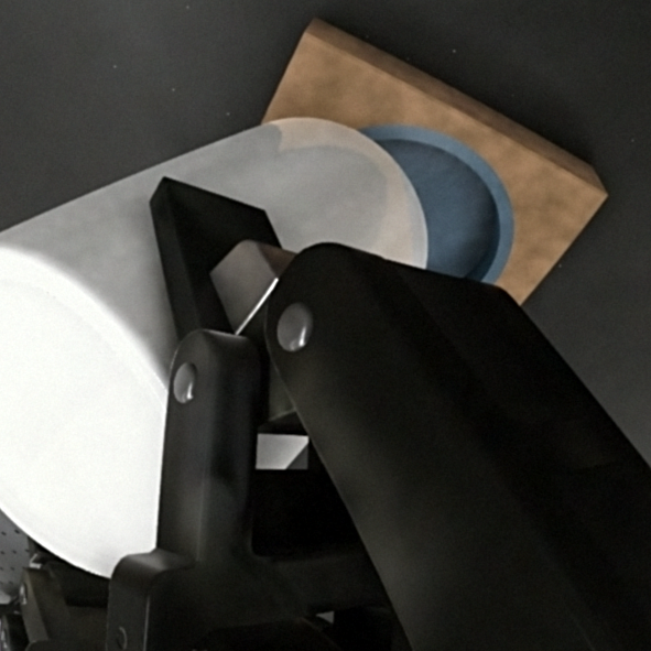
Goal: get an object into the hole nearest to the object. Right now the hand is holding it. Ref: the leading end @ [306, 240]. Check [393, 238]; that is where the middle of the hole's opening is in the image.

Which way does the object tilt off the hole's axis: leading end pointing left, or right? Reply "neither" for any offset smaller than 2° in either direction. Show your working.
Leading end at [306, 240]
50 mm back along its center line: [241, 290]
If it were straight, that would be at [276, 337]
The difference has a component of 41.7 px left
At about 3.62 px/mm, that's 41.7 / 3.62 = 11.5 mm
Its rear end leans asin(11.5 / 50) = 13° that way, so its leading end points right
=> right
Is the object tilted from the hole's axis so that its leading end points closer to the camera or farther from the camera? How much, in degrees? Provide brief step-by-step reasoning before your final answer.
Leading end at [306, 240]
50 mm back along its center line: [241, 290]
If it were straight, that would be at [276, 337]
The difference has a component of 32.4 px closer to the camera
At about 2.69 px/mm, that's 32.4 / 2.69 = 12.0 mm
Its rear end leans asin(12.0 / 50) = 14° that way, so its leading end points farther from the camera
=> farther, 14°
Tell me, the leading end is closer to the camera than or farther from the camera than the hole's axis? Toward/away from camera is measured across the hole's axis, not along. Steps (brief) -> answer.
Leading end at [306, 240], hole at [393, 238]
Gap along the axis ≈ 33.7 mm
Pushed straight in, it lands at [320, 193]
Its miss has a component of 32.9 px closer to the camera
Scale that way ≈ 2.16 px/mm
Offset = 32.9 / 2.16 = 15.2 mm
=> closer
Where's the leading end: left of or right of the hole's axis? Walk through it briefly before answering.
Leading end at [306, 240], hole at [393, 238]
Gap along the axis ≈ 33.7 mm
Pushed straight in, it lands at [320, 193]
Its miss has a component of 79.8 px left
Scale that way ≈ 2.51 px/mm
Offset = 79.8 / 2.51 = 31.8 mm
=> left
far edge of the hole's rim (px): [375, 318]
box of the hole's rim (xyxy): [287, 139, 499, 319]
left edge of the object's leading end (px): [200, 211]
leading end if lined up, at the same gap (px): [389, 289]
